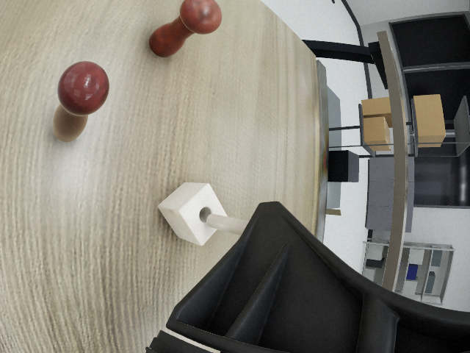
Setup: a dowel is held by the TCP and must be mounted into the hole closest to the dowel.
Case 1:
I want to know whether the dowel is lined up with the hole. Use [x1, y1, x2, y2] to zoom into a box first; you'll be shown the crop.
[170, 180, 270, 280]
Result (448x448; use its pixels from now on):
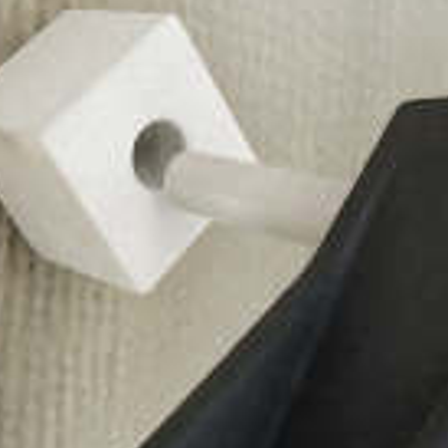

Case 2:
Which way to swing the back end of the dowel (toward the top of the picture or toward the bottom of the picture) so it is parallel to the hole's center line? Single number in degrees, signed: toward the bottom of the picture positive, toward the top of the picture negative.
-1

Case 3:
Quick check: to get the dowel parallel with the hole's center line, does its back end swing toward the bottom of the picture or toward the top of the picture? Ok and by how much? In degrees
up, 1 degree

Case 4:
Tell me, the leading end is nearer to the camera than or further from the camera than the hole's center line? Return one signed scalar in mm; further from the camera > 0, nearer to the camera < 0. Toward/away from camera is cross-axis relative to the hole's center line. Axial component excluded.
+3
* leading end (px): (186, 180)
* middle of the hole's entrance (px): (162, 155)
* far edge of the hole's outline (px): (188, 161)
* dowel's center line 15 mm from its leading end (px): (259, 198)
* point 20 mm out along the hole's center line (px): (260, 175)
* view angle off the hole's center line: 40 degrees
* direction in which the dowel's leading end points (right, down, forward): [-0.71, -0.02, 0.70]
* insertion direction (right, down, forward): [-0.72, -0.01, 0.69]
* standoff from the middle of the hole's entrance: 2 mm
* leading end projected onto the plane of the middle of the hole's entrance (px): (176, 178)
